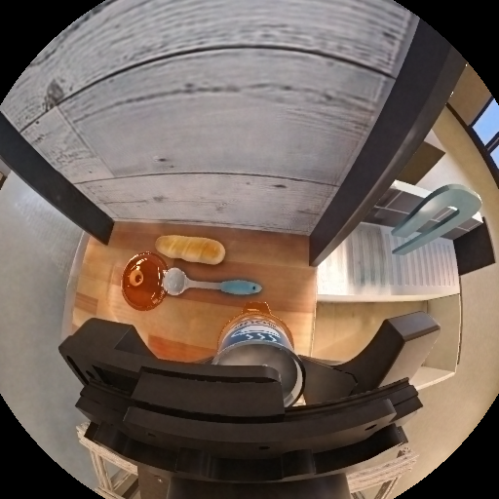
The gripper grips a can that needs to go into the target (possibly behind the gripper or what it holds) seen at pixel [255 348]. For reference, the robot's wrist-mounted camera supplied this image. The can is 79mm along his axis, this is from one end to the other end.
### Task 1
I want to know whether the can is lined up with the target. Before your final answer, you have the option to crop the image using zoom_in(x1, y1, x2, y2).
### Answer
zoom_in(160, 280, 310, 430)
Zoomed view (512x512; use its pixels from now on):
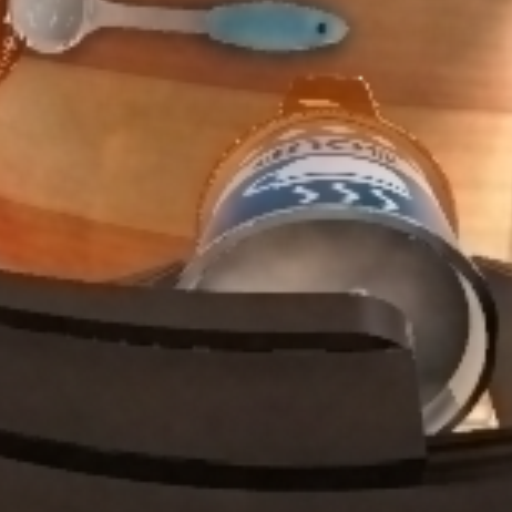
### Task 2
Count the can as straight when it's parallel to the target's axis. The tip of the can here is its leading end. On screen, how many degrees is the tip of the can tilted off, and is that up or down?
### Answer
12°, up
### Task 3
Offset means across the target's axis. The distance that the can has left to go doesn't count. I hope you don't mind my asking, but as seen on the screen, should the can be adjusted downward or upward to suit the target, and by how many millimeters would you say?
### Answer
Downward, 6.2 mm
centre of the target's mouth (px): (326, 235)
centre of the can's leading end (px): (327, 220)
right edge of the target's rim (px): (453, 231)
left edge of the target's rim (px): (199, 232)
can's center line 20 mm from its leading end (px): (327, 246)
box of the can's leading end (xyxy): [220, 119, 433, 311]
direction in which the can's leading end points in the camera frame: [0.02, 0.11, 0.99]
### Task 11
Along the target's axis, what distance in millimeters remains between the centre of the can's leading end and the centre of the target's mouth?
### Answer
Unclear from nearly end-on: probably 0 to 21 mm. A look from the side would help.
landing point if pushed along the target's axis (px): (326, 216)
